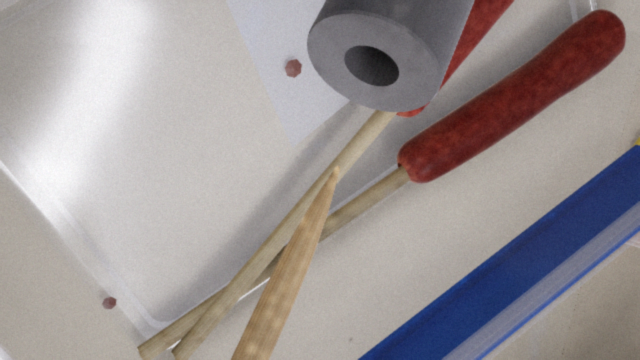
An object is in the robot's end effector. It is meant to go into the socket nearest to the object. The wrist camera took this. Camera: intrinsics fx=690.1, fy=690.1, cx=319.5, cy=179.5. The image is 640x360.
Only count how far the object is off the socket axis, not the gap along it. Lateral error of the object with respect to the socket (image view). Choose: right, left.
Right

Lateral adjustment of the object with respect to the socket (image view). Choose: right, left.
Left

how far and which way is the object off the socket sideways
2 mm right

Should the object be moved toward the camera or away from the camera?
toward the camera

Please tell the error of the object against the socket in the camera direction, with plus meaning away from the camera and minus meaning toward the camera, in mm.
+5 mm
